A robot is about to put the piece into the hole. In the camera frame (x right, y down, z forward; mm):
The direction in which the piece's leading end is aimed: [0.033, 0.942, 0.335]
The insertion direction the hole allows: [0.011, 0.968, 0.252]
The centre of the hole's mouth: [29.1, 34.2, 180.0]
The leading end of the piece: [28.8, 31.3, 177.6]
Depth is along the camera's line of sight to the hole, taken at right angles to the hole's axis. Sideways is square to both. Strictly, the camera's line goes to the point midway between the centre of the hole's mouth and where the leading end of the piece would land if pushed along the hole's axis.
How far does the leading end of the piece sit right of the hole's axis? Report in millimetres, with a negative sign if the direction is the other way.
0

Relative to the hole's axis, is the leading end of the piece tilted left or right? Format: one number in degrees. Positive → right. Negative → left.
0

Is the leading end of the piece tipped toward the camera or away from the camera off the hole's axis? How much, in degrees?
Away, 5°

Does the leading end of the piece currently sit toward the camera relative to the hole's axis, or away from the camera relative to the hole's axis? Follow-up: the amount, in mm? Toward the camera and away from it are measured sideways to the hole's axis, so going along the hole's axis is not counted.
Toward, 2 mm
